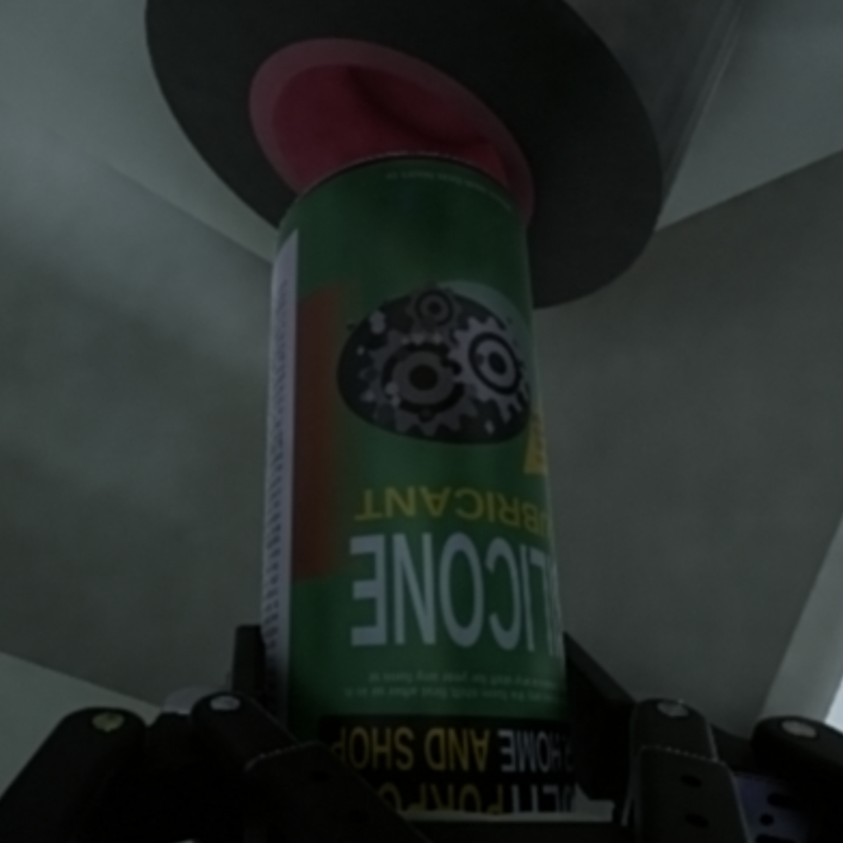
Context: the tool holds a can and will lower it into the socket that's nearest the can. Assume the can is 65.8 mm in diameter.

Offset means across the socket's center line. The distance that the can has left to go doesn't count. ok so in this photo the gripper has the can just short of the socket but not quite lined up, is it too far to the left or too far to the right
too far to the right
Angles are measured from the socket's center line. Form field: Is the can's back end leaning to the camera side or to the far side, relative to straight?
The back end leans 18° to the camera side.
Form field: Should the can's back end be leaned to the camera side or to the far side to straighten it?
The back end should be leaned 18° to the far side.
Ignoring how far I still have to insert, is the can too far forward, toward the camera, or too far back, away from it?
It's too far forward.
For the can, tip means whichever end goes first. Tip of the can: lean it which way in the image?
Right
